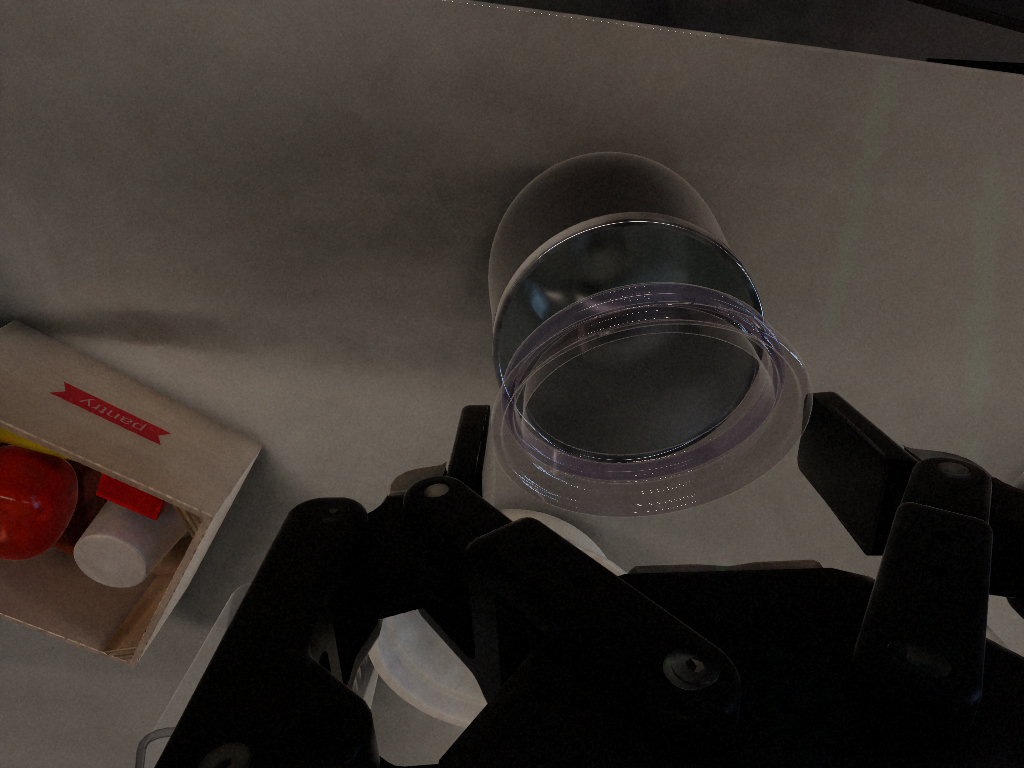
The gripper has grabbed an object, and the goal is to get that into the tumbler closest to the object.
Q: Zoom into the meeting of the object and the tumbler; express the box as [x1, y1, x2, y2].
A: [360, 120, 840, 600]
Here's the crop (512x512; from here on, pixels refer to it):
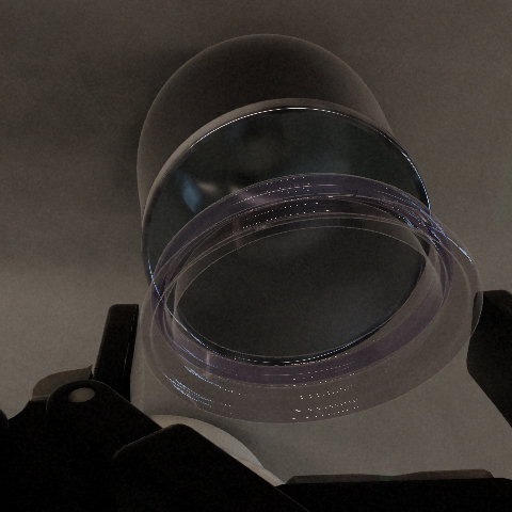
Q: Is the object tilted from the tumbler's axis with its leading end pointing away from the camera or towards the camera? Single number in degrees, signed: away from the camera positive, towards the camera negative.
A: -18
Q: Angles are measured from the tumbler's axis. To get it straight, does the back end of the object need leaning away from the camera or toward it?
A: Toward the camera
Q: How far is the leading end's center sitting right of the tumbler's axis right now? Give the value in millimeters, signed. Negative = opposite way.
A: 0.4
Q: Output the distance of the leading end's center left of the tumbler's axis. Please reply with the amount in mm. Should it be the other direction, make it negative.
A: -0.4
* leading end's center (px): [295, 282]
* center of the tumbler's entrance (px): [284, 249]
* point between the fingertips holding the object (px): [296, 315]
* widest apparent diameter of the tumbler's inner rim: 277 px
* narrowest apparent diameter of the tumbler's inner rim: 241 px
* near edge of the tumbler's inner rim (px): [246, 120]
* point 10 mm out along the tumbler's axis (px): [289, 266]
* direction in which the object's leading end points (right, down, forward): [-0.02, -0.73, 0.68]
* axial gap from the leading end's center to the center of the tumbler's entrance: 18.2 mm
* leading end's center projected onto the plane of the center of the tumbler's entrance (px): [286, 250]
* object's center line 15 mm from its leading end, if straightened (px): [305, 313]
